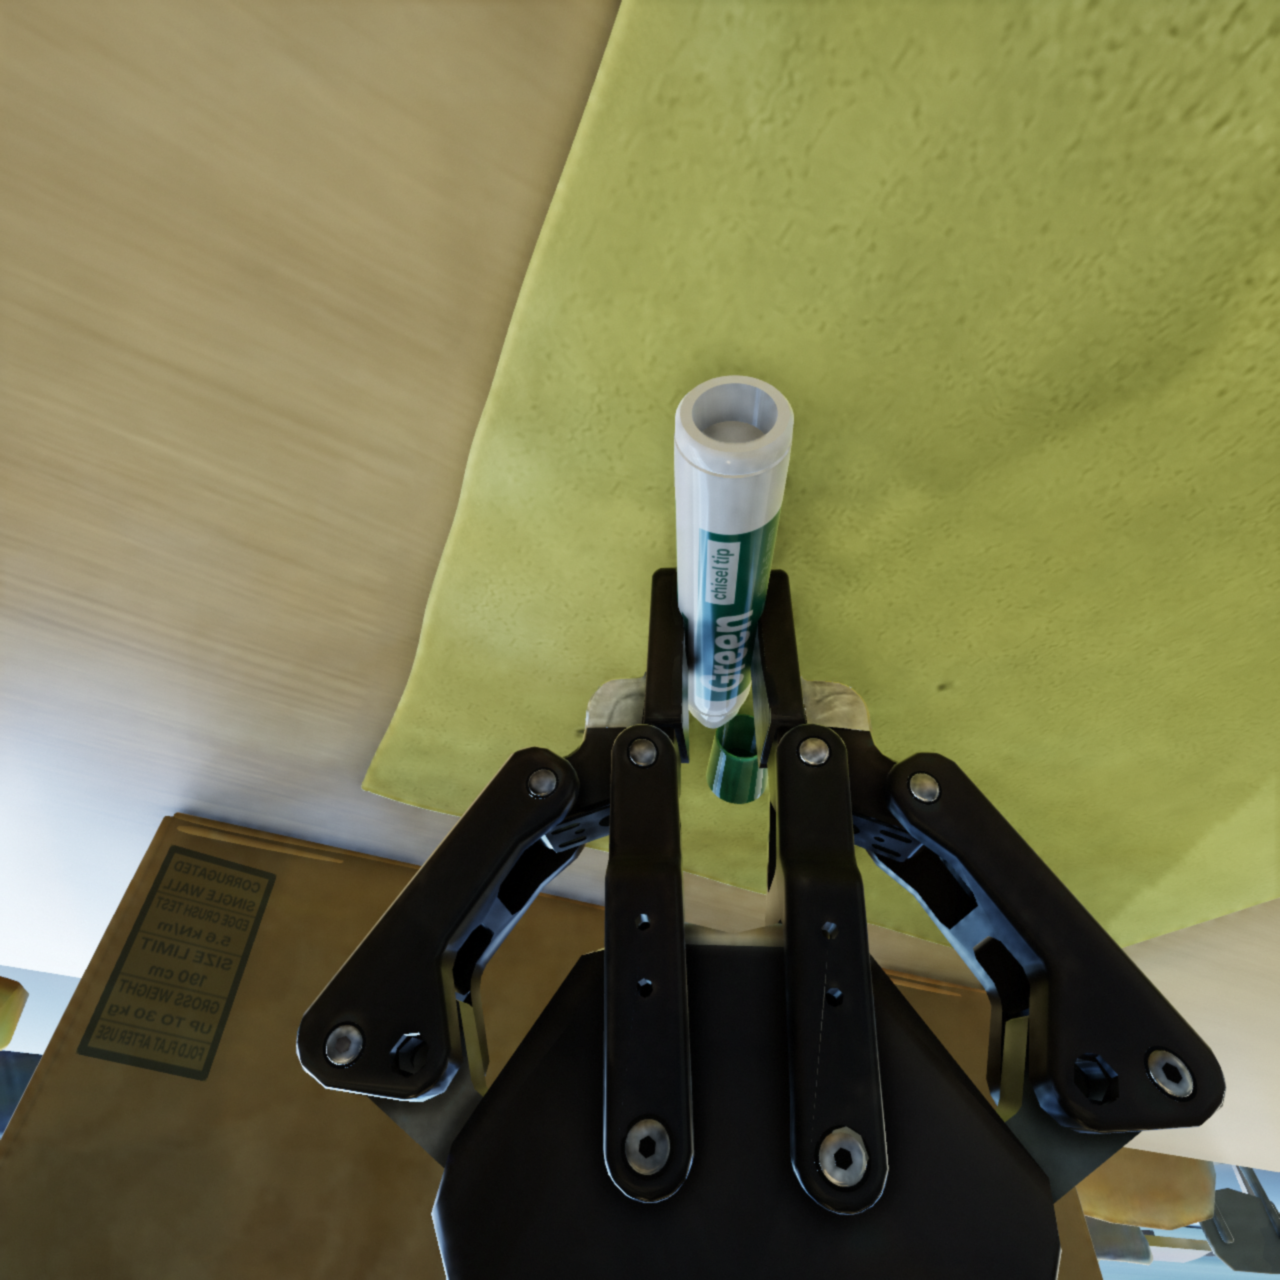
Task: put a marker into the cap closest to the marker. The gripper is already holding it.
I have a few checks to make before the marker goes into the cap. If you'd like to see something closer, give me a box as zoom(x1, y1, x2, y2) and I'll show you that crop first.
zoom(590, 570, 830, 810)
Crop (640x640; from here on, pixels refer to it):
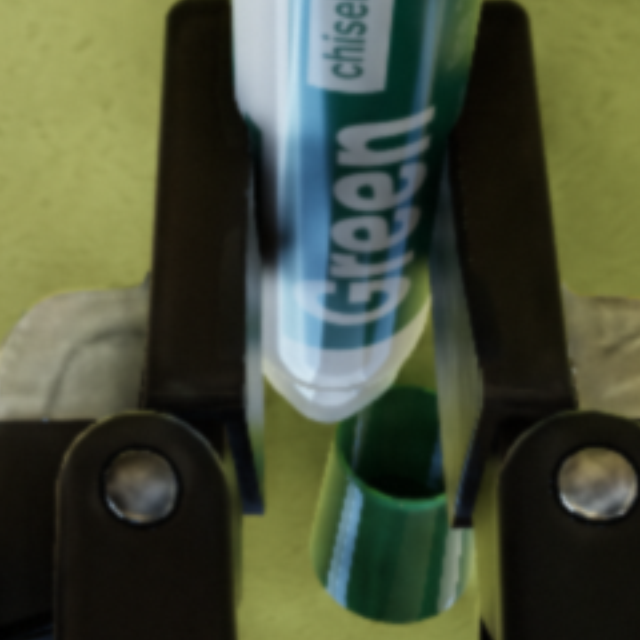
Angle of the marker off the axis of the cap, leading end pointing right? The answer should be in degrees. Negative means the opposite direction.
0
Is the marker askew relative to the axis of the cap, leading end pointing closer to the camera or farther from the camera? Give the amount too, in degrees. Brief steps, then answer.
Leading end at x=327, y=386
50 mm back along its center line: x=345, y=131
If it were straight, that would be at x=358, y=34
The difference has a component of 88.4 px closer to the camera
At about 8.62 px/mm, that's 88.4 / 8.62 = 10.3 mm
Its rear end leans asin(10.3 / 50) = 12° that way, so its leading end points farther from the camera
Answer: 12° farther
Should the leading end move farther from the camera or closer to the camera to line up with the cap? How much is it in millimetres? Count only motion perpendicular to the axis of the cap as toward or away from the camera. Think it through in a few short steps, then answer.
Leading end at x=327, y=386, cap at x=407, y=442
Gap along the axis ≈ 12.3 mm
Pushed straight in, it lands at x=321, y=453
Its miss has a component of 22.7 px closer to the camera
Scale that way ≈ 7.68 px/mm
Offset = 22.7 / 7.68 = 3.0 mm
Answer: 3.0 mm farther
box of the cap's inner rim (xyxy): [340, 387, 475, 500]
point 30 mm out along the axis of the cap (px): x=434, y=266
